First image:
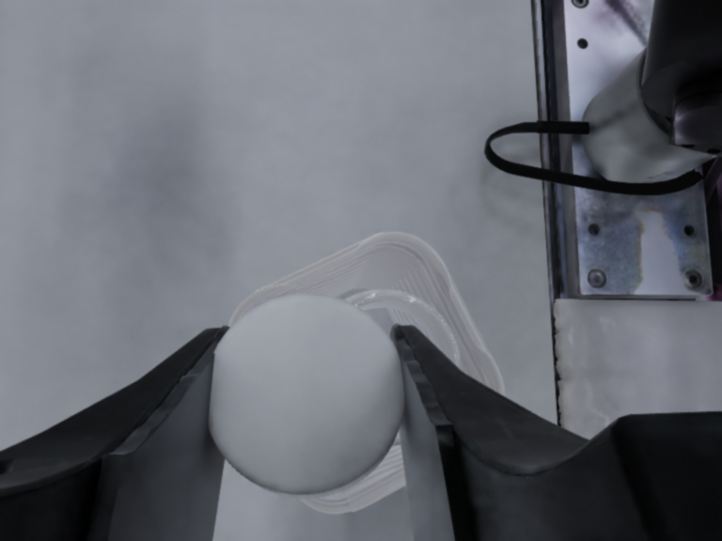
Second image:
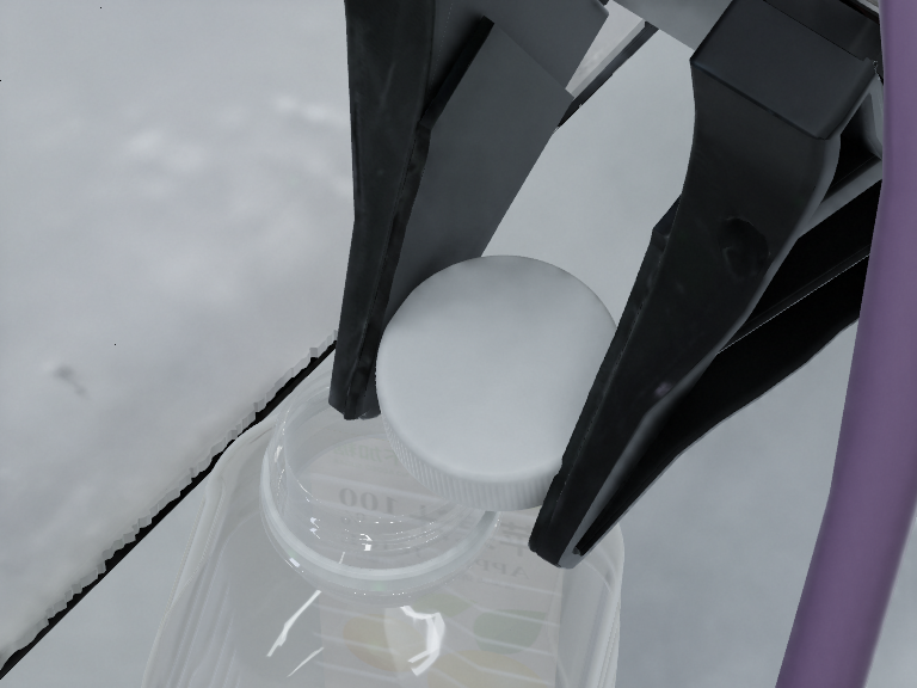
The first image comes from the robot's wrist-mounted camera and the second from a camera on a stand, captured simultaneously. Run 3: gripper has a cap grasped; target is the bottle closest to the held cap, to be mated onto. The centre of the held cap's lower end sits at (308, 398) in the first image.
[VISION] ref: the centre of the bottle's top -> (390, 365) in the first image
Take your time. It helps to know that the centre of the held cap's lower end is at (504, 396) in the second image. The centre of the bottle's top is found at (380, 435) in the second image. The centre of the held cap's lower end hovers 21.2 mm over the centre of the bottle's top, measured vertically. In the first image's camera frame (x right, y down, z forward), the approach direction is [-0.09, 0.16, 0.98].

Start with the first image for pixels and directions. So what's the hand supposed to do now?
Swing the cap's tail end 4 deg right and 12 deg toward the bottom of the picture, pivoting on its leading end. Shift the cap 20.1 mm right and 7.2 mm toward the top of the picture. Then slide it straight on.
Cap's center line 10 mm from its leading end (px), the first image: (305, 389)
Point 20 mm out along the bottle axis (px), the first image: (403, 363)
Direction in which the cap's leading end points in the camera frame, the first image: [-0.02, 0.36, 0.93]
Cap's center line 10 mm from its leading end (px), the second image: (500, 370)
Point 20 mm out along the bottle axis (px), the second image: (378, 363)
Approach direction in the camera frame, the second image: [0.00, 0.59, 0.81]
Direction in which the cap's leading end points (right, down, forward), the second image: [0.08, 0.41, 0.91]
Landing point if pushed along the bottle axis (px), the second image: (502, 471)
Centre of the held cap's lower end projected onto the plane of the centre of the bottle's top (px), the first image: (307, 395)
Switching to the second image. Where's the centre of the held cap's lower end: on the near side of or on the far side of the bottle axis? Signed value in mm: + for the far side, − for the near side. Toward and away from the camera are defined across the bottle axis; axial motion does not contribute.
-7.3
